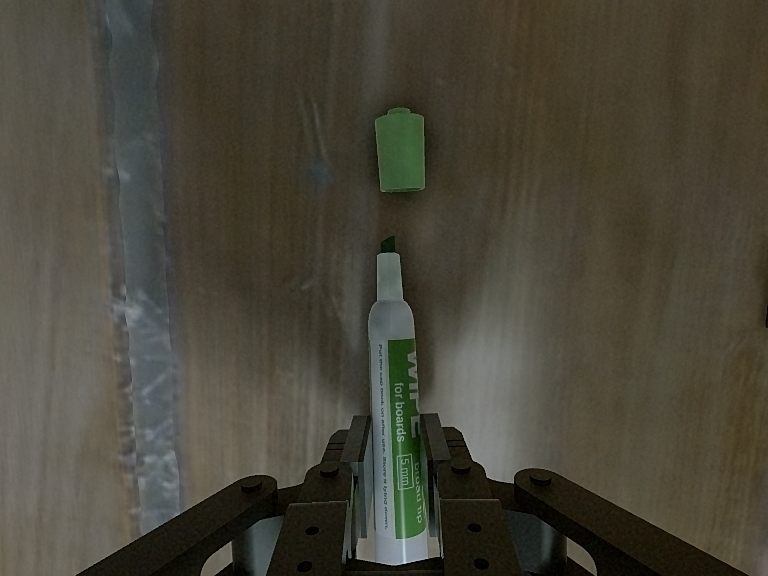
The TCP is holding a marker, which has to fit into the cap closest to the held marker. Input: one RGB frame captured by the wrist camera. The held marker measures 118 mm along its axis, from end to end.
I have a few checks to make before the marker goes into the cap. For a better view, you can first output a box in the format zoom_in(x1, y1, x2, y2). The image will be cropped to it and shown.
zoom_in(270, 180, 450, 360)
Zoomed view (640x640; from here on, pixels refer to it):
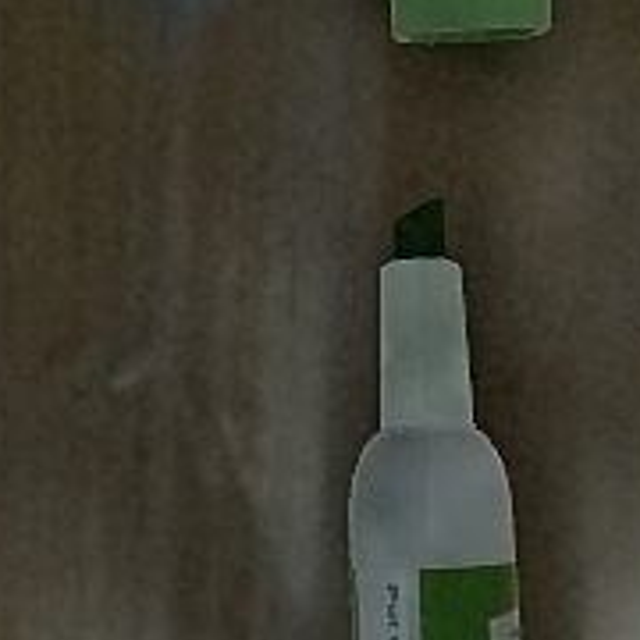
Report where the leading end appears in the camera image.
(426, 197)
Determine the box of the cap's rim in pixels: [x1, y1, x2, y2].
[404, 28, 539, 42]
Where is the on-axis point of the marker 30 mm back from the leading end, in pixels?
(439, 498)
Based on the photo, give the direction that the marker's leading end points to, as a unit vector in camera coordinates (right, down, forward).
[-0.04, -1.00, 0.06]
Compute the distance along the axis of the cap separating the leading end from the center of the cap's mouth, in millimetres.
16 mm
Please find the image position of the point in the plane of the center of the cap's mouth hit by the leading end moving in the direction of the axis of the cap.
(417, 36)
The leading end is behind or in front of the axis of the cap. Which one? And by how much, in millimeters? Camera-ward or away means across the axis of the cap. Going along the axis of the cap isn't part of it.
Hard to tell from this view: probably between 11 mm in front and 7 mm behind. A closer look or another angle would help.
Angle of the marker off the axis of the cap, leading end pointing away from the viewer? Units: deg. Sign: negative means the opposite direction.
11
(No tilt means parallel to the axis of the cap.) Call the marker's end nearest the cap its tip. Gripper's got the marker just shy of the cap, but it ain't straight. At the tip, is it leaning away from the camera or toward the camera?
Away
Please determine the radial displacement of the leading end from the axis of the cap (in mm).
6 mm
